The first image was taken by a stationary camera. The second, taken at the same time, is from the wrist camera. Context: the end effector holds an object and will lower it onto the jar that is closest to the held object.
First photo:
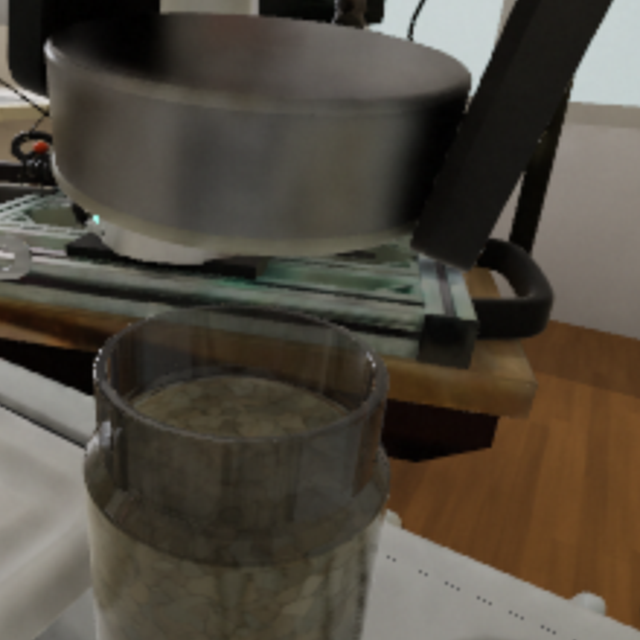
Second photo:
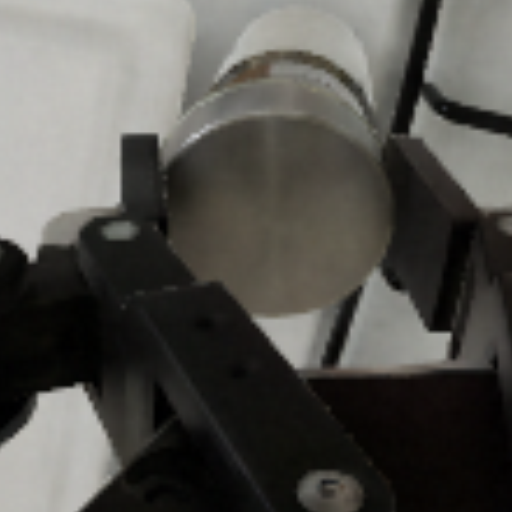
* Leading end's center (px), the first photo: [249, 168]
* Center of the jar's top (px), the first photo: [241, 358]
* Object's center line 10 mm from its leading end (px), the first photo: [256, 80]
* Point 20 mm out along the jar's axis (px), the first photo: [248, 210]
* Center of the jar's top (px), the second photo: [283, 157]
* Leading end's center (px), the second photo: [271, 186]
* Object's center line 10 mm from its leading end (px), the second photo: [273, 212]
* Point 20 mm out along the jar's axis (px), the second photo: [277, 188]
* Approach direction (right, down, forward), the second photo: [0.24, -0.39, 0.89]
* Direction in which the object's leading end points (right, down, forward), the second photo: [0.13, -0.53, 0.84]
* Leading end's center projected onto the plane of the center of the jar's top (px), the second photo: [279, 148]
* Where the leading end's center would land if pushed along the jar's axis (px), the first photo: [241, 350]
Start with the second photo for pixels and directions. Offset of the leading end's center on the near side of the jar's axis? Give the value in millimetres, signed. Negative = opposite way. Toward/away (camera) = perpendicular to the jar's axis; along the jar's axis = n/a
2.0
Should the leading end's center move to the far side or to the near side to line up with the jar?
Far side
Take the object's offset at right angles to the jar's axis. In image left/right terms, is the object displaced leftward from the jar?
Yes
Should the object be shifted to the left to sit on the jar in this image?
No
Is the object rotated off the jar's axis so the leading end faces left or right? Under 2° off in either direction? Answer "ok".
Left
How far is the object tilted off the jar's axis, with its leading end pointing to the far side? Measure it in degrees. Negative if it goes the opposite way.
-8
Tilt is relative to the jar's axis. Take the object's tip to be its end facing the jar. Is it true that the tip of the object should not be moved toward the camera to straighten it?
Yes
